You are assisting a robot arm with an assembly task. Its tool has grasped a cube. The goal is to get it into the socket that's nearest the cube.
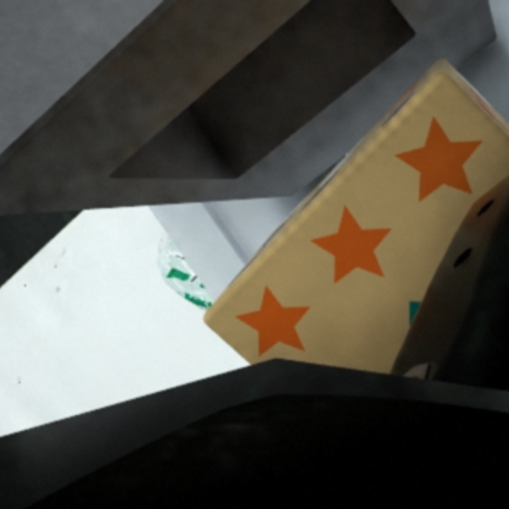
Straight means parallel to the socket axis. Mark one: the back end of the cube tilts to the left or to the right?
right
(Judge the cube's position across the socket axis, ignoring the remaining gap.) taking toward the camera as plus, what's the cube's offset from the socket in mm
+8.0 mm
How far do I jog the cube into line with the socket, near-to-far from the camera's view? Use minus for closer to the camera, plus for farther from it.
+8.0 mm
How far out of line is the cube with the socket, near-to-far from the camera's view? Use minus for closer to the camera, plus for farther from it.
-8.0 mm
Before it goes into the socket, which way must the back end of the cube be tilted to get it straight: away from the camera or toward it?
The back end must be tilted 11° toward the camera.
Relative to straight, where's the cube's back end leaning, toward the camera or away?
It's leaning away from the camera.
